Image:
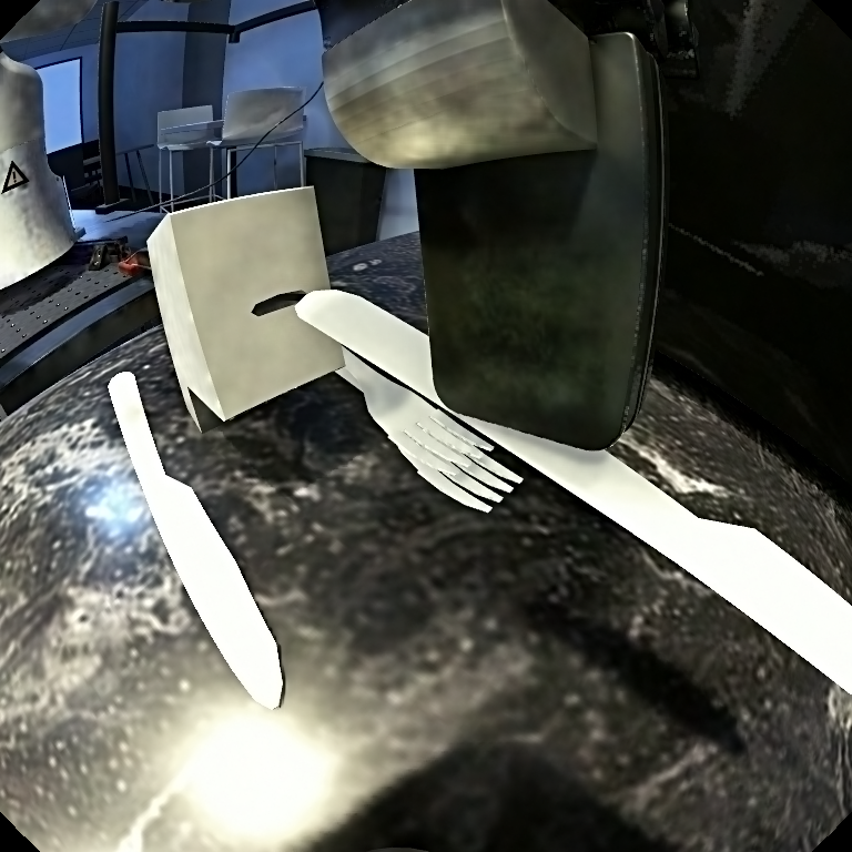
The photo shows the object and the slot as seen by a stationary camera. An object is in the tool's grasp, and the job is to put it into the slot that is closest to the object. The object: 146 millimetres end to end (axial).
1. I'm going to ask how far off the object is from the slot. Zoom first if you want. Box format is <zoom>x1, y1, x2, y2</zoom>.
<zoom>130, 140, 440, 450</zoom>
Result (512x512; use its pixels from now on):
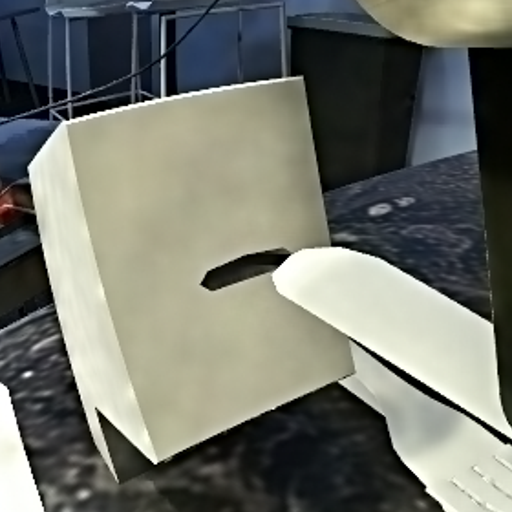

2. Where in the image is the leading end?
x=301, y=256

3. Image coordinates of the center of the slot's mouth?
x=247, y=266

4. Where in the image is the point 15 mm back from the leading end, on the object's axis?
x=396, y=310

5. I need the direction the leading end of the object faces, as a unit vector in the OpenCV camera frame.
[-0.76, -0.52, 0.39]

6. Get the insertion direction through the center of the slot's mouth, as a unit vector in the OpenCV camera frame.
[-0.71, -0.28, 0.65]

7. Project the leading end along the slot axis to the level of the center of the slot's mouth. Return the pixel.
x=225, y=255

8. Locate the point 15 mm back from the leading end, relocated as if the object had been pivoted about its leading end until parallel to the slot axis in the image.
x=383, y=260

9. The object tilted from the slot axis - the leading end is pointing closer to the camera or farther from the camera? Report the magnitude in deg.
11° closer

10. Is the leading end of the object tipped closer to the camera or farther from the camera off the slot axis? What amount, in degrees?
11° closer

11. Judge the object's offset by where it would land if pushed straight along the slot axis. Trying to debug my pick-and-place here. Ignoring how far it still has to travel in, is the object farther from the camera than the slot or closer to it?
Closer

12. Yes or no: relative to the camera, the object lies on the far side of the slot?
No

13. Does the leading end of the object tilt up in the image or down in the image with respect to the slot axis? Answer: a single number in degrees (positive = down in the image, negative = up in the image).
-17

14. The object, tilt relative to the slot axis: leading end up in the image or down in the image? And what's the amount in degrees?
17° up

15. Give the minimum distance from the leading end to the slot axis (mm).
4
